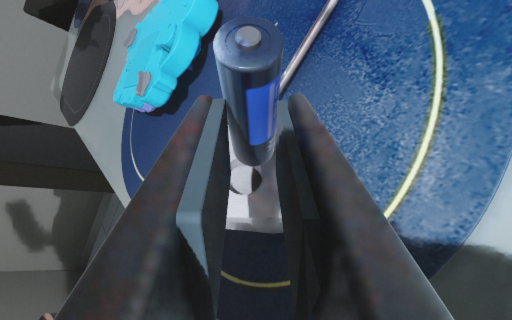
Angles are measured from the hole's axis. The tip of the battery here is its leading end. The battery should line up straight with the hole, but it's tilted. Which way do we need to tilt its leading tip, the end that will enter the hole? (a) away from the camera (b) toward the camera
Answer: a

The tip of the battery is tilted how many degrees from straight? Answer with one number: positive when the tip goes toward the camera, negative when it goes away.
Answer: +4°

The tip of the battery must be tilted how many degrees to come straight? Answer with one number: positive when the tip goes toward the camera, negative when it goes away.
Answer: -4°

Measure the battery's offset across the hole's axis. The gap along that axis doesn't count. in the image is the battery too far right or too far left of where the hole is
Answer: too far right

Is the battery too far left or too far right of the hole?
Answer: right

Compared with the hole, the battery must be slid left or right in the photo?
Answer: Left
